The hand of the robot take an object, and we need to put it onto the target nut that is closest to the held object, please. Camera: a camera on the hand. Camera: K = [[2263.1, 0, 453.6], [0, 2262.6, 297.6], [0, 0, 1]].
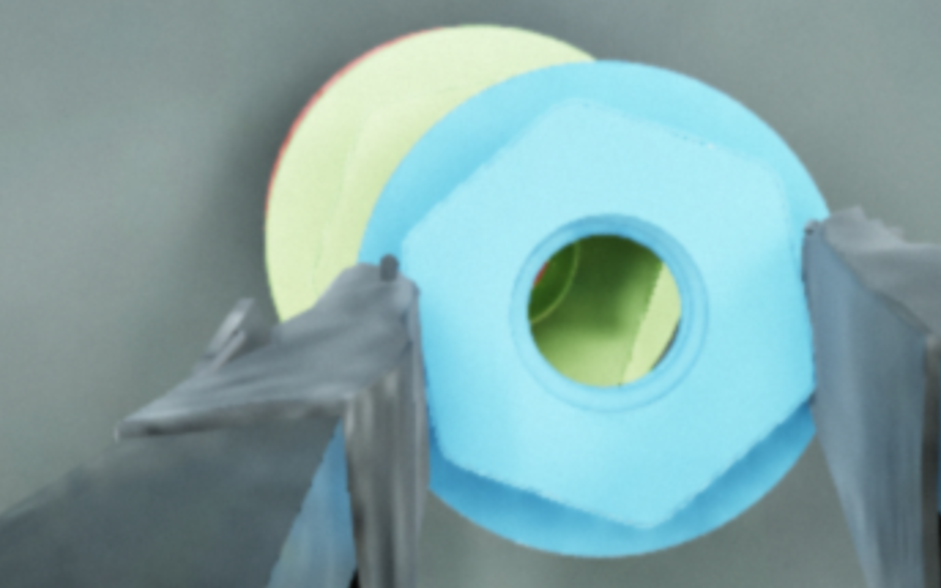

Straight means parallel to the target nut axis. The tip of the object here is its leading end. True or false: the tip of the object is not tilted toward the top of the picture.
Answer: True
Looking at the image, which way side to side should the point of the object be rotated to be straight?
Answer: Left
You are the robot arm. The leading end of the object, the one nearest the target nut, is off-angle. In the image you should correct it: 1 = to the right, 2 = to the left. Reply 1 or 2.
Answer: 2
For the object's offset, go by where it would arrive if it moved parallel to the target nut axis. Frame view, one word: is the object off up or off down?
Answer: down
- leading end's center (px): (599, 309)
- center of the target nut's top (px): (494, 249)
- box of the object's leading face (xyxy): [353, 62, 845, 554]
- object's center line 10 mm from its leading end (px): (606, 312)
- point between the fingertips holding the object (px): (608, 283)
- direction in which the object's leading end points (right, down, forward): [0.01, -0.02, 1.00]
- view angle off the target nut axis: 5°
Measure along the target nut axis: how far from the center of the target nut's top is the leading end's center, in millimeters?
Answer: Can't tell exactly from nearly end-on: about 8 to 25 mm. A side view would settle it.
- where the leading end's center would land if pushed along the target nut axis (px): (579, 297)
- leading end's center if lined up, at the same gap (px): (508, 257)
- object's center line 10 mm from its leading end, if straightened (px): (618, 320)
